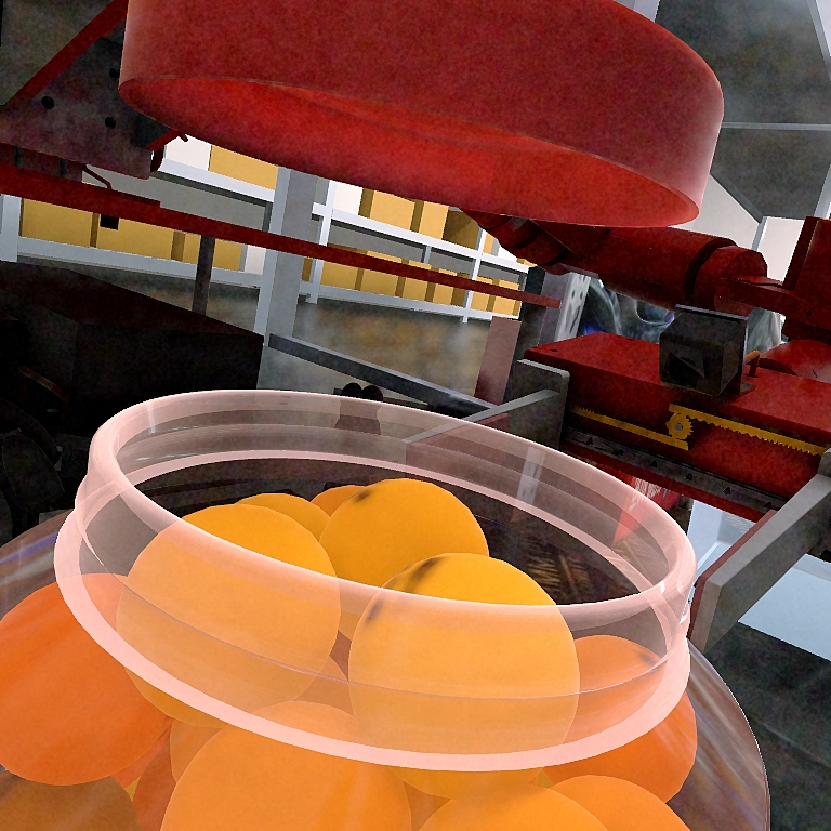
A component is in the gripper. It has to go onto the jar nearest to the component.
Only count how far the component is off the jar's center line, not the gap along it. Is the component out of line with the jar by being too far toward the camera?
No
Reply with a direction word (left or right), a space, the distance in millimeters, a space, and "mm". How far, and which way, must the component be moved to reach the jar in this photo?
right 10.5 mm
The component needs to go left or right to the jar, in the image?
Right
